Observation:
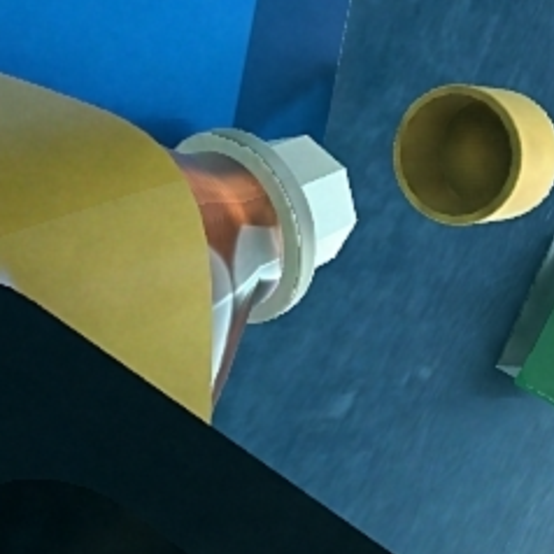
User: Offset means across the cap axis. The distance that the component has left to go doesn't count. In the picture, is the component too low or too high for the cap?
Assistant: It's too low in the picture.

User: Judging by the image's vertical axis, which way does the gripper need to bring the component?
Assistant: Up

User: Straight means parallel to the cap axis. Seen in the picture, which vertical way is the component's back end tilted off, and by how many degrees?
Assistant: Down, 13°

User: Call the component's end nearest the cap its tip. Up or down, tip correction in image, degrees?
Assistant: Down 13°

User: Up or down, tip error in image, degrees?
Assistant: Up 13°

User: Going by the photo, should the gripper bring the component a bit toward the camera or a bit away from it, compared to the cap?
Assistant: A bit toward the camera, 9 mm.

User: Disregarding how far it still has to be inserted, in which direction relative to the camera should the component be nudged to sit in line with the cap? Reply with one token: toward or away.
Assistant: toward

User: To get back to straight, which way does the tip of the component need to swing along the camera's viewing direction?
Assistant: Toward the camera

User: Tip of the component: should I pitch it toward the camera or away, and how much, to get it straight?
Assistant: Toward, 4°

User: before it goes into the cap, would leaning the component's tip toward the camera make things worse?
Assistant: no
